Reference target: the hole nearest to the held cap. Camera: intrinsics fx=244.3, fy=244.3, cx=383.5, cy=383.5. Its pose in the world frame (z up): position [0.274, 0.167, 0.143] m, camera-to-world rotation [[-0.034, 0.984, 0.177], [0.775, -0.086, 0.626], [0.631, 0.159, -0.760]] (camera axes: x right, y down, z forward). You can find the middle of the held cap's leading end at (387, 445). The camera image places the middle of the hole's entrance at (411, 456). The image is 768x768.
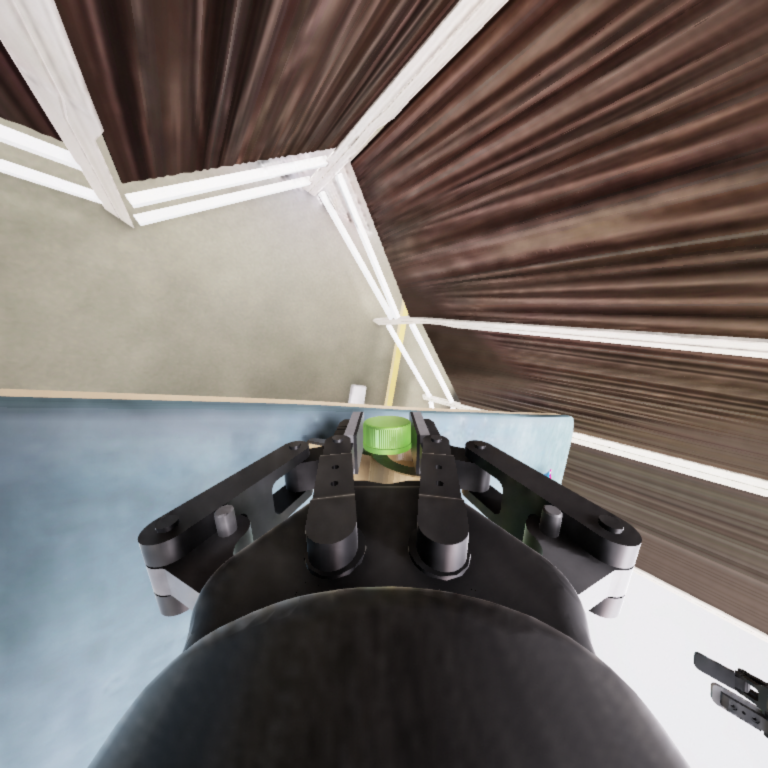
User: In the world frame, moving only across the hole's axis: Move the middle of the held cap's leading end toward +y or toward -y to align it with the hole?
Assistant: +y
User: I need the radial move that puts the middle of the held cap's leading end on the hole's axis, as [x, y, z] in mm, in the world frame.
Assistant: [1.3, 11.9, 10.5]
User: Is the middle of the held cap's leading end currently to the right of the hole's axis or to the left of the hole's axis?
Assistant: Left
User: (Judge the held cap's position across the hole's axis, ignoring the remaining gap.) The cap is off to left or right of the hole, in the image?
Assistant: Left
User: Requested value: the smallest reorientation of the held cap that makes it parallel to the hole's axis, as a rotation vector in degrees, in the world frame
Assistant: [1, 5, -6]
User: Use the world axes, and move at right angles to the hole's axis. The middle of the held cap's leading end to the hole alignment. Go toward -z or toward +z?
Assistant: +z
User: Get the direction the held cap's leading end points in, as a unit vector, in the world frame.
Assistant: [1.00, -0.01, 0.08]
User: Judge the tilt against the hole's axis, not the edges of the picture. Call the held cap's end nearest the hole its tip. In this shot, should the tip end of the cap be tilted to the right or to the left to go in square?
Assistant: It should be tilted to the left.
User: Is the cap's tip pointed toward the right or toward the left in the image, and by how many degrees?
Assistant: Toward the right, 7°
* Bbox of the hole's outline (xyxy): [387, 447, 436, 467]
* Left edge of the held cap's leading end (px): (363, 444)
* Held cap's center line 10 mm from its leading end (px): (387, 430)
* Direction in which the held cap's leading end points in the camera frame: [0.01, 0.99, 0.11]
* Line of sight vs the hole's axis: 68°
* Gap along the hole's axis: 5 mm
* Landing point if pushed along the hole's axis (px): (386, 453)
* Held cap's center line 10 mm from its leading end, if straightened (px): (389, 430)
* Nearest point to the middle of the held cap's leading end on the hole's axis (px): (412, 448)
